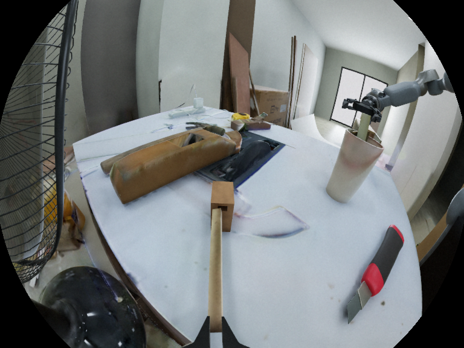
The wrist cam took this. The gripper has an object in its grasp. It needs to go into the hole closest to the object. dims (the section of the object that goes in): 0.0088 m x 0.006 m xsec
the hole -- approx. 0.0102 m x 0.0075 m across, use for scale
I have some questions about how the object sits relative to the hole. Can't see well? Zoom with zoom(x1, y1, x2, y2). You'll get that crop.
zoom(160, 160, 260, 260)
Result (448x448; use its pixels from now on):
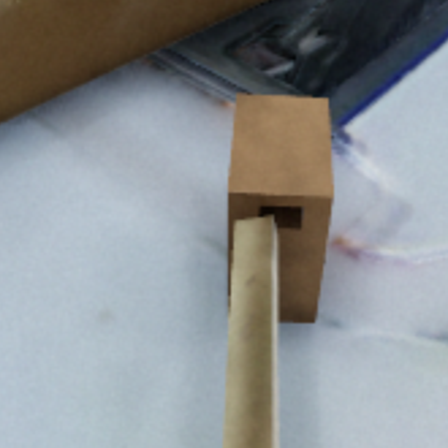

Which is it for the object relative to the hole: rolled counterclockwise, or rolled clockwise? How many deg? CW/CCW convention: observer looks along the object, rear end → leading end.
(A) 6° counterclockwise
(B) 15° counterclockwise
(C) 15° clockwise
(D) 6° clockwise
B

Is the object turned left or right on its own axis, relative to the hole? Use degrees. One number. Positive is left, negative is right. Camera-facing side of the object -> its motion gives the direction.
15
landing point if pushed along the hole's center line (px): (257, 216)
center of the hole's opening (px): (280, 217)
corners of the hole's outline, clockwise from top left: (258, 205), (304, 207), (302, 229), (257, 227)

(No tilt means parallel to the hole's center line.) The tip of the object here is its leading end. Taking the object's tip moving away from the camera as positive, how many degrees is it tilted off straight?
3°
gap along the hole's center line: 3.2 mm

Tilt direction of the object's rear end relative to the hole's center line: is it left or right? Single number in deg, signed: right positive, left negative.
1

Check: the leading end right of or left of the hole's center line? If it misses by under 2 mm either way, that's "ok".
left

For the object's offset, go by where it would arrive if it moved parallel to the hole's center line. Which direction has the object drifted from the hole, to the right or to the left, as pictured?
It has drifted to the left.
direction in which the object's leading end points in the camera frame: [-0.05, -0.52, 0.85]
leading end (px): (256, 227)

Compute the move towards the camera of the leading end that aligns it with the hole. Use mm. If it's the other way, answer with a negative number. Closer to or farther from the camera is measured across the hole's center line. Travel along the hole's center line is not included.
0.0
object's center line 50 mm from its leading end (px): (252, 421)
